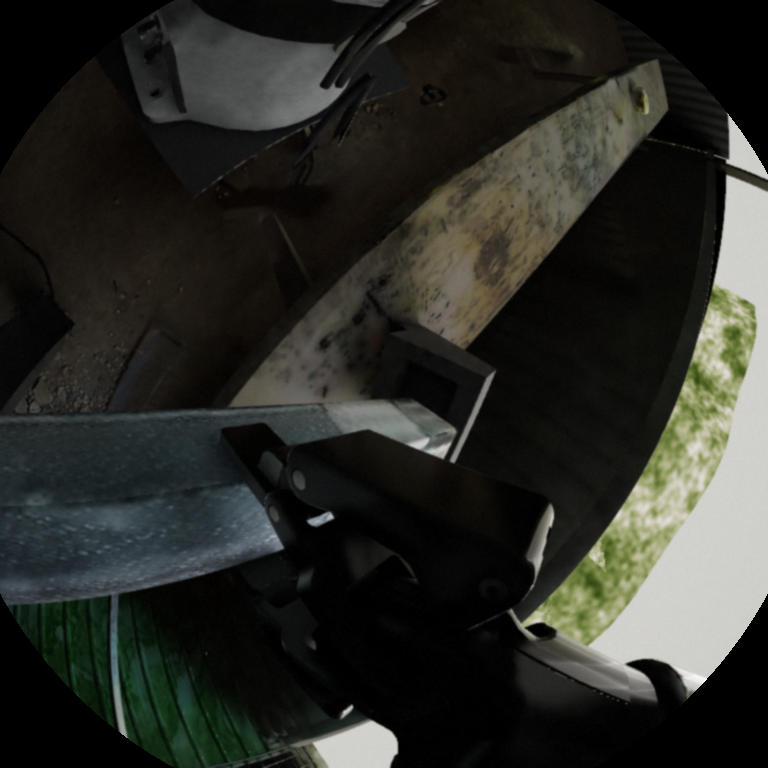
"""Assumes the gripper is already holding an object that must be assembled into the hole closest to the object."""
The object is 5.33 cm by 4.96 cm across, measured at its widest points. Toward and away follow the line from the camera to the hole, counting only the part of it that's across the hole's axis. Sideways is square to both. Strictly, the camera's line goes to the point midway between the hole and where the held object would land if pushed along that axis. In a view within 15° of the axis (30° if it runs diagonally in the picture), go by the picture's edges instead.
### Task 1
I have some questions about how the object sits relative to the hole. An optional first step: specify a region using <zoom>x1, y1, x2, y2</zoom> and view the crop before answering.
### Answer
<zoom>190, 270, 560, 640</zoom>
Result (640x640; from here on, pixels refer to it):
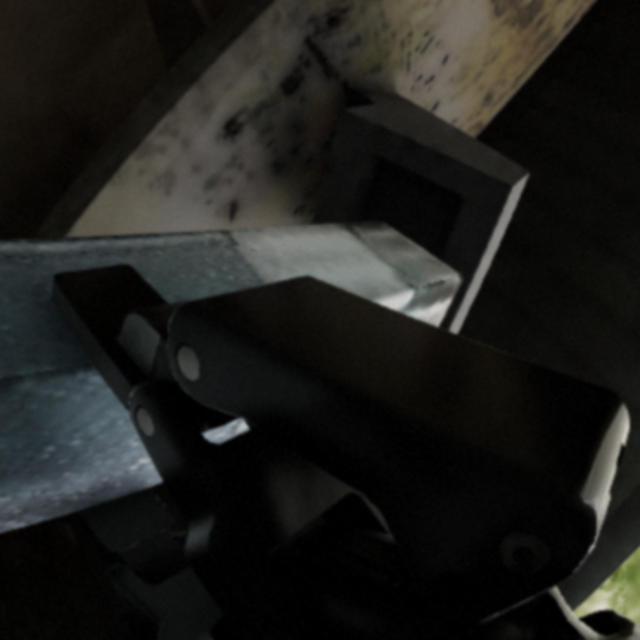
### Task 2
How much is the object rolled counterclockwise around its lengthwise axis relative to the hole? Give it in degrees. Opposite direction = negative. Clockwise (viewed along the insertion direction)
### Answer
0
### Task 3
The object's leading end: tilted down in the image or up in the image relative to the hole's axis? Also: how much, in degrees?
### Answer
down, 14°
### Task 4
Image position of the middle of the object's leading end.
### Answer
(395, 297)
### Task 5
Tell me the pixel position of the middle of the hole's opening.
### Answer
(396, 225)
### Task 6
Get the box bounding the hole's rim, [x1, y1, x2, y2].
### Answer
[338, 150, 464, 297]
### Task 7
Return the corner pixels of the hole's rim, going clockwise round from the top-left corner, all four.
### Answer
(367, 150), (464, 197), (424, 297), (338, 248)
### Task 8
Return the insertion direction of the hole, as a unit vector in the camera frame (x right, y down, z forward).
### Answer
[0.55, -0.22, 0.81]
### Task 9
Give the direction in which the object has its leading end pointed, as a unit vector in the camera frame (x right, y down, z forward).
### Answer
[0.64, 0.00, 0.77]
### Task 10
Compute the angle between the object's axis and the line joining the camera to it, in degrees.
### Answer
35°
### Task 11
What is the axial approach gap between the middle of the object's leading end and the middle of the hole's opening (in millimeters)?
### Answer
22.8 mm
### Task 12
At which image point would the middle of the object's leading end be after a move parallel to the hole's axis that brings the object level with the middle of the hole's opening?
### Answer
(416, 279)
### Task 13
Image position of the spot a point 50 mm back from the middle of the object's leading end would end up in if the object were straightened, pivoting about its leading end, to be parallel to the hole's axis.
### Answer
(334, 347)
